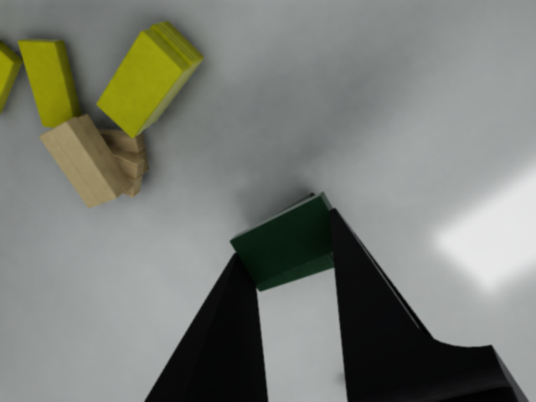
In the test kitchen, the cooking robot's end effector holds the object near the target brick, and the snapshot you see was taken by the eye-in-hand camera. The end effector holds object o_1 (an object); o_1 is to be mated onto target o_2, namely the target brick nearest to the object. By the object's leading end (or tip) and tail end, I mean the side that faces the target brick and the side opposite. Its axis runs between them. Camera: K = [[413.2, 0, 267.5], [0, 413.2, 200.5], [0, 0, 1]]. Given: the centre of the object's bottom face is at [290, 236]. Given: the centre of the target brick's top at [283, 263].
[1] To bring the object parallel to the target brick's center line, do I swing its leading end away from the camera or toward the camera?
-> Toward

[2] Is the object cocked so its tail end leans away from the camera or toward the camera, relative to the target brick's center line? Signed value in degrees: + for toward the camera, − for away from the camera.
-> 12

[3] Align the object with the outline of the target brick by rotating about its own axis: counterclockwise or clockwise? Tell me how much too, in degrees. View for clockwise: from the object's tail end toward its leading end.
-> 1° clockwise

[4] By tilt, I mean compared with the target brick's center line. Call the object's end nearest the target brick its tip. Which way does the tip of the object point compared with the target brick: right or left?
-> Right

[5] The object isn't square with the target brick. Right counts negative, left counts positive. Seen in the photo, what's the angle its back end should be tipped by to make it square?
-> -4°

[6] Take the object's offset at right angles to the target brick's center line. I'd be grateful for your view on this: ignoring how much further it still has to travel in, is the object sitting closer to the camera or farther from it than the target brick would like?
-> closer

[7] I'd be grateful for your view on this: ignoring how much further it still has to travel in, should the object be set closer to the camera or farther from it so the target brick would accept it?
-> farther

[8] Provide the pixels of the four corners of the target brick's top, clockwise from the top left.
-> [233, 258], [311, 227], [338, 267], [259, 293]

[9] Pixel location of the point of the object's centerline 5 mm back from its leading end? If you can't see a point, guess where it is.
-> [287, 241]

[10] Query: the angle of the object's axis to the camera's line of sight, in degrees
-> 26

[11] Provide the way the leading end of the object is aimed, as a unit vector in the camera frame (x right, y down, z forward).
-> [0.29, -0.29, 0.91]

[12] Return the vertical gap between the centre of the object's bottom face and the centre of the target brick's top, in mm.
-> 6.6

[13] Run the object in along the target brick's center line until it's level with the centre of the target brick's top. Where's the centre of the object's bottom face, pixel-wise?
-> [294, 227]
